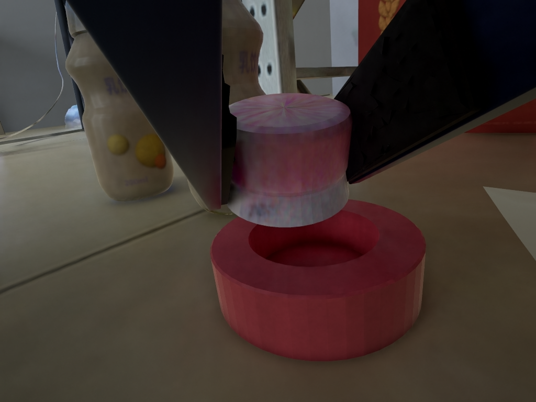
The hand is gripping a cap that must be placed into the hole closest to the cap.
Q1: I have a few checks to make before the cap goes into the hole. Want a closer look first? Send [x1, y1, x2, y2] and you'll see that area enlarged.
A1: [190, 40, 500, 350]
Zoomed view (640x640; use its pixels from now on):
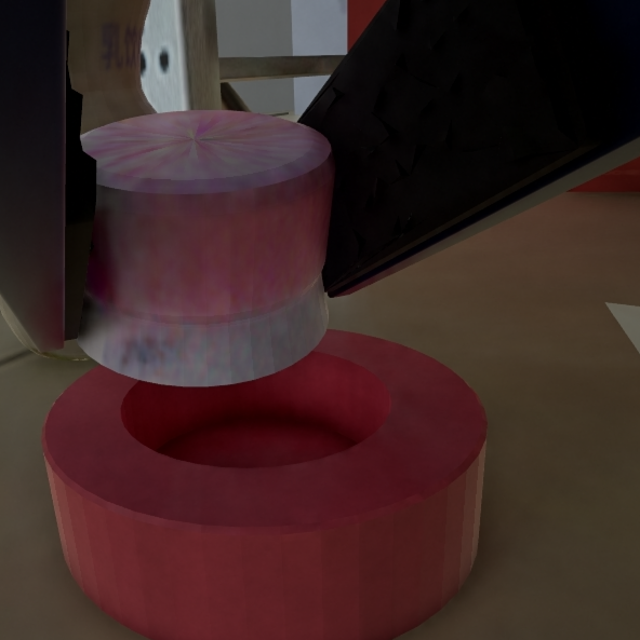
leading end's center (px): (197, 306)
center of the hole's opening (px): (250, 395)
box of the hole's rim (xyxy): [120, 347, 390, 468]
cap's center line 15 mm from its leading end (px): (195, 214)
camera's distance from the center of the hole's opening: 9.9 cm
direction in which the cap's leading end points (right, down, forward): [0.05, 0.83, 0.55]
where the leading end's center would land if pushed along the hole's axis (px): (205, 397)
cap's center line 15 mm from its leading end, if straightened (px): (188, 207)

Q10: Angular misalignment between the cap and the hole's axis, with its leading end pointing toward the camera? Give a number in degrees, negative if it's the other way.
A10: -14

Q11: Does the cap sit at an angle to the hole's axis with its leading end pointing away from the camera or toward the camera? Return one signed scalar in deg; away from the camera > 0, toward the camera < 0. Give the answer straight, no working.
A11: 14

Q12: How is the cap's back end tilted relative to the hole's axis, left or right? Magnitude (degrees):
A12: 4° right
